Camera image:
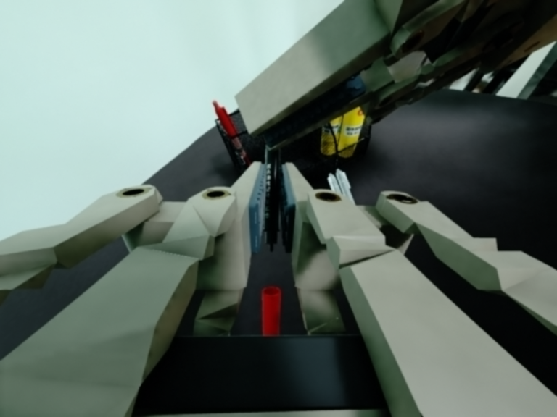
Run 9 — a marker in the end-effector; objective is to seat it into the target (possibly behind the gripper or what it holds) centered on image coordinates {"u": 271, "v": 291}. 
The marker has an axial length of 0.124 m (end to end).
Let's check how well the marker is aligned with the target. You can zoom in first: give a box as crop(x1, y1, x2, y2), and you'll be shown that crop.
crop(220, 200, 340, 320)
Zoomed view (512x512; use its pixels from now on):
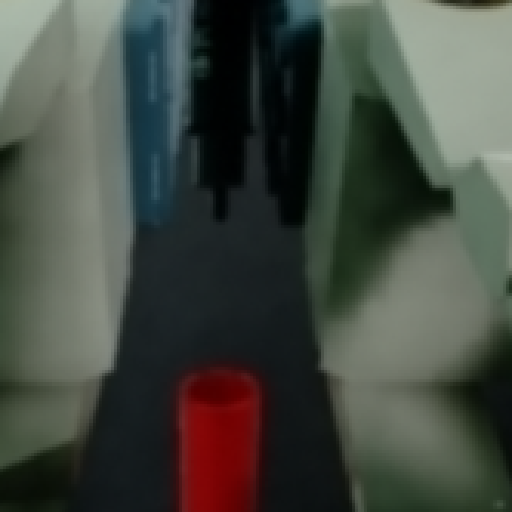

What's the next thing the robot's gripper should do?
Swing the marker's back end 21° toward the viewer, pivoting on its leading end. Shift the marker 2 mm toward the viewer. Then slide it straight in.
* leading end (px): (219, 222)
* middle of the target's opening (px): (220, 389)
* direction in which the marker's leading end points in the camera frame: [0.00, 0.93, -0.36]
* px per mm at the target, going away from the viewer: 4.1

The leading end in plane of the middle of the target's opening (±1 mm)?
no
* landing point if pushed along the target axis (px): (217, 379)
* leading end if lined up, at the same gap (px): (222, 227)
